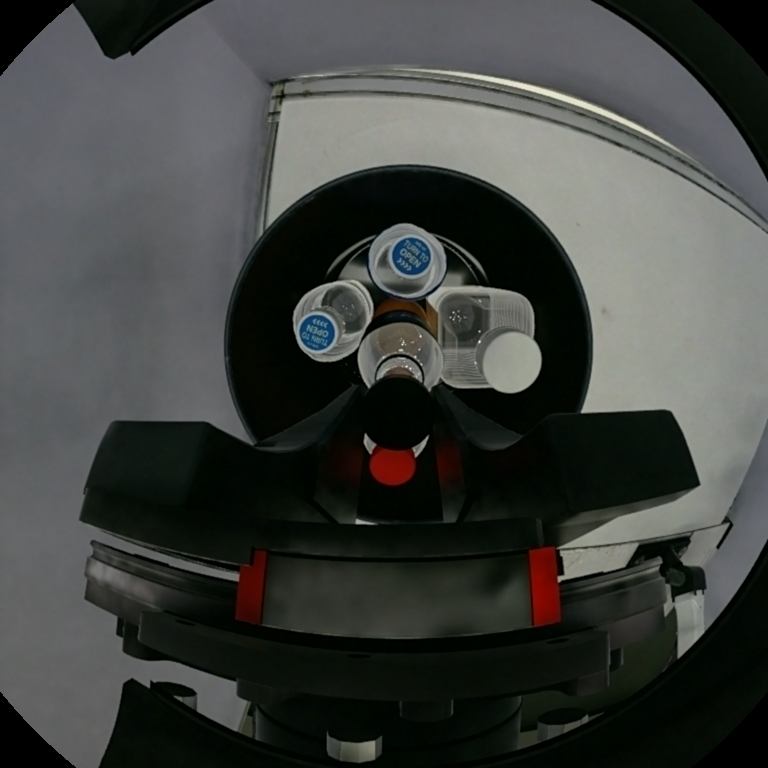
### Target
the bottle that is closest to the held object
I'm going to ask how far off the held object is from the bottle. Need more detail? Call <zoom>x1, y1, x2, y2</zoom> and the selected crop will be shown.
<zoom>320, 280, 510, 470</zoom>
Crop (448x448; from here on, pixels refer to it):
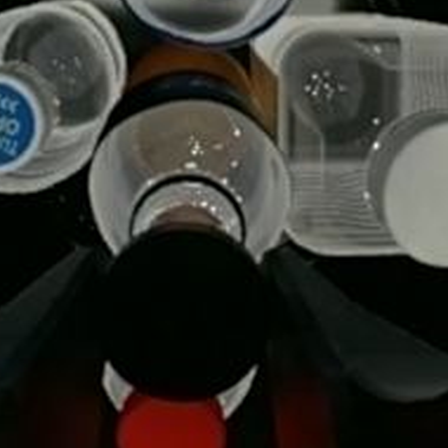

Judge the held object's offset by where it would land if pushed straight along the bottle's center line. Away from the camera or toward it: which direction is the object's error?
Toward the camera.

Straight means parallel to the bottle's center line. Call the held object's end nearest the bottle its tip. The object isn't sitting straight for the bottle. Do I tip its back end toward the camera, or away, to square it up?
Away

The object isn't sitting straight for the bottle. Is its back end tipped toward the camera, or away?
Toward
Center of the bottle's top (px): (186, 247)
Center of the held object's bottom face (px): (183, 304)
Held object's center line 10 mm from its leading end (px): (182, 318)
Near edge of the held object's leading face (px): (189, 220)
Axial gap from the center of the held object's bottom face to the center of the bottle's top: 55.0 mm
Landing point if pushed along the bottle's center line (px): (188, 218)
